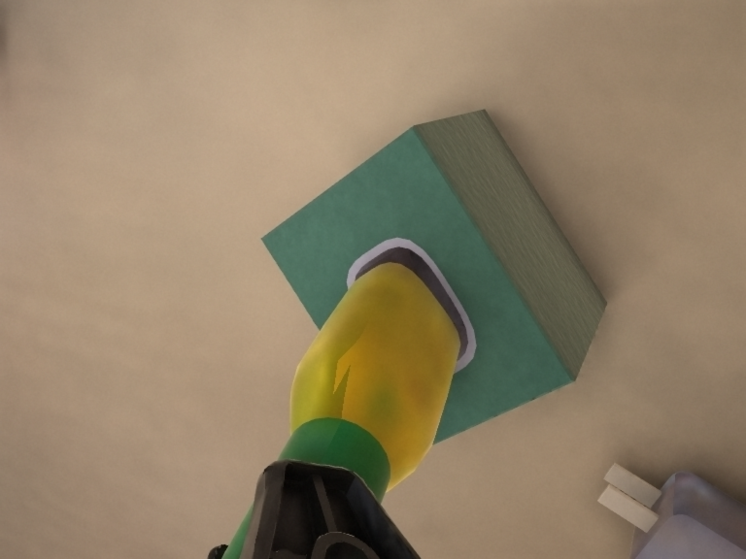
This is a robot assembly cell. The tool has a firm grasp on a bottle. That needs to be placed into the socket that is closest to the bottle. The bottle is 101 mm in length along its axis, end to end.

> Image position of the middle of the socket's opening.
(409, 313)
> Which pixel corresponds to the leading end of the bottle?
(405, 317)
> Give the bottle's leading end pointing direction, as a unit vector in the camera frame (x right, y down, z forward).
[0.24, -0.39, 0.89]
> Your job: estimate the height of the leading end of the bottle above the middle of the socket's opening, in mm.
4.3
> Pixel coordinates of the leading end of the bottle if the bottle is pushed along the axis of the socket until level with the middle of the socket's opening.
(411, 312)
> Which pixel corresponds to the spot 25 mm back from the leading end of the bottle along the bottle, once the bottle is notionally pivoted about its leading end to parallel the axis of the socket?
(360, 356)
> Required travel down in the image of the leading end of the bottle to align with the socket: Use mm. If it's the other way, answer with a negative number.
0.4
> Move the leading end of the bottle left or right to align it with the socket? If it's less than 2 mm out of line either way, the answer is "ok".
ok
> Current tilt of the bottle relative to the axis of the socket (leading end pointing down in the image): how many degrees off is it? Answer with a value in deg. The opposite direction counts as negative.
-6
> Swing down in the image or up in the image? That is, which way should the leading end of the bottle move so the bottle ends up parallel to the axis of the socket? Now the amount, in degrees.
6° down
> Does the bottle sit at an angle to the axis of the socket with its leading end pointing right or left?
Left
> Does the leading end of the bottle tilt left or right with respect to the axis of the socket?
Left
